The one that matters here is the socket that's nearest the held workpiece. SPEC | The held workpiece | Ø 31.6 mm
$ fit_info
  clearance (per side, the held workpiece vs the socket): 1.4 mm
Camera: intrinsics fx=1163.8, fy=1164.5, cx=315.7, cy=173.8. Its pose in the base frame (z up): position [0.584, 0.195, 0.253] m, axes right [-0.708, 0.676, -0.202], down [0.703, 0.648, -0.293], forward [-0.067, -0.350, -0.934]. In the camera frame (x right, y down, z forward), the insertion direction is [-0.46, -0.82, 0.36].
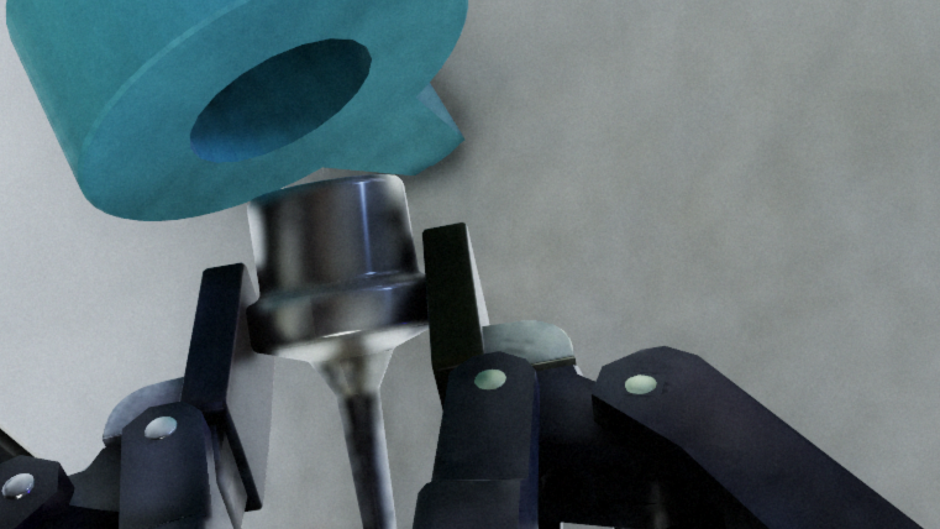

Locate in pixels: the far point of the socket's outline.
(301, 138)

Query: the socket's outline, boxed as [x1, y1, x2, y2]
[190, 38, 371, 162]

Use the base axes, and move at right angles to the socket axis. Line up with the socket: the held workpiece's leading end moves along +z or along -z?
-z

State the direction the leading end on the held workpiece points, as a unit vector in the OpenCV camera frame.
[-0.16, -0.98, 0.13]

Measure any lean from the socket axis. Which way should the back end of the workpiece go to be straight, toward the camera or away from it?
Toward the camera, by 13°.

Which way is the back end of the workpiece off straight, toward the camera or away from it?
Away from the camera, by 13°.

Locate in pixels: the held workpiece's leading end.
(324, 188)

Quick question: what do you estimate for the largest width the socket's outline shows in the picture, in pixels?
203

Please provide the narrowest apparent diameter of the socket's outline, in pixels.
85

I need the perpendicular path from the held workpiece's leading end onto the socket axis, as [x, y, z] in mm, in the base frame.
[-0.7, 0.2, -2.7]

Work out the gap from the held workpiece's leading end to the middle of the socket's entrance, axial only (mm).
18.2

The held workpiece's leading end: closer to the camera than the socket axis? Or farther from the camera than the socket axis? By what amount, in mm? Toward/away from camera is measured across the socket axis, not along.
2.6 mm closer

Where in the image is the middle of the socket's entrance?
(282, 103)

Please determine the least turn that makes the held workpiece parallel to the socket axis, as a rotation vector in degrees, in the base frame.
[11, -3, 20]

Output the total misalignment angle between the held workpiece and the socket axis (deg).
23
